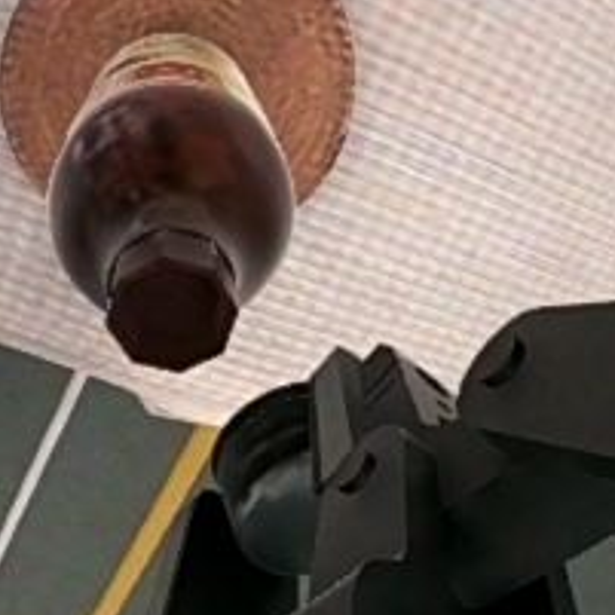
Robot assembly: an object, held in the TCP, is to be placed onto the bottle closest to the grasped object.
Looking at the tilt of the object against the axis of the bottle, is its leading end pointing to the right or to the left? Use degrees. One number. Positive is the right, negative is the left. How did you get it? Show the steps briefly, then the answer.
Leading end at (295, 448)
10 mm back along its center line: (313, 488)
If it were straight, that would be at (305, 487)
The difference has a component of 8.0 px to the right
At about 6.22 px/mm, that's 8.0 / 6.22 = 1.3 mm
Its back end leans asin(1.3 / 10) = 7° that way, so its leading end points to the left
=> -7
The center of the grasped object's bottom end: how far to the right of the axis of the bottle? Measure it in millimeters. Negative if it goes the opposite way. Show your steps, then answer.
Leading end at (295, 448), bottle at (172, 318)
Gap along the axis ≈ 15.6 mm
Pushed straight on, it lands at (282, 397)
Its miss has a component of 97.3 px to the right
Scale that way ≈ 5.49 px/mm
Offset = 97.3 / 5.49 = 17.7 mm
=> 17.7
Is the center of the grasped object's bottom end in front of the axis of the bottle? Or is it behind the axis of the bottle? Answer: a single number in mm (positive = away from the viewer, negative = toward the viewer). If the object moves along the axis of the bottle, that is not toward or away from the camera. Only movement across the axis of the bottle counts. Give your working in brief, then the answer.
Leading end at (295, 448), bottle at (172, 318)
Gap along the axis ≈ 15.6 mm
Pushed straight on, it lands at (282, 397)
Its miss has a component of 94.4 px away from the viewer
Scale that way ≈ 4.57 px/mm
Offset = 94.4 / 4.57 = 20.7 mm
=> 20.7
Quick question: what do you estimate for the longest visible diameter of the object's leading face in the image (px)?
172 px
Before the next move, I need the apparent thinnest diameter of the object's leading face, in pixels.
118 px
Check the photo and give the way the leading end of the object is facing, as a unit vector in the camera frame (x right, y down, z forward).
[-0.23, -0.35, 0.91]
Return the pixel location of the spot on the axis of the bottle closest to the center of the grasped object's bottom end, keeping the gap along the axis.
(173, 366)
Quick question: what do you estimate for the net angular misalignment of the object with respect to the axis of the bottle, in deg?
8°
